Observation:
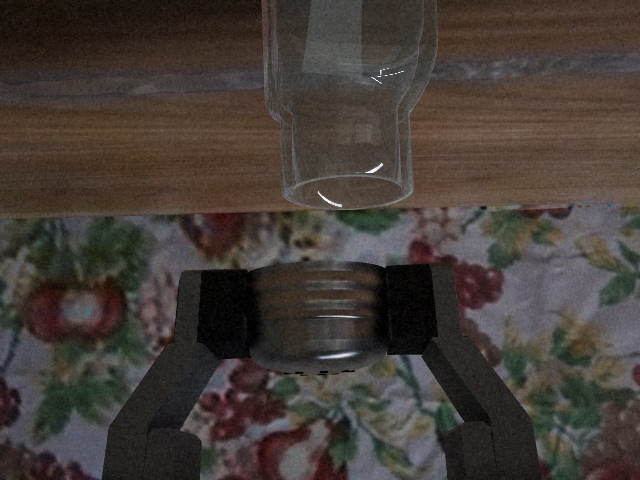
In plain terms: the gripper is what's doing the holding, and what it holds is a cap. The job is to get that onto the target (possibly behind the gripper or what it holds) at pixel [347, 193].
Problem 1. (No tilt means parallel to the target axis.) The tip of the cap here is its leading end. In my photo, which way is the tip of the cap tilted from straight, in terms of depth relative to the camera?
Away from the camera
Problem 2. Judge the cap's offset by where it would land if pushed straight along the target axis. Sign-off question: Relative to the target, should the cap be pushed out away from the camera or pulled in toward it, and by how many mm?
In toward the camera, 5.1 mm
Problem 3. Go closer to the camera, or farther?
Closer.
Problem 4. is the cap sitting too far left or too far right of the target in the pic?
too far left
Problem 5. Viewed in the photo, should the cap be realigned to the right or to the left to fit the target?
Right
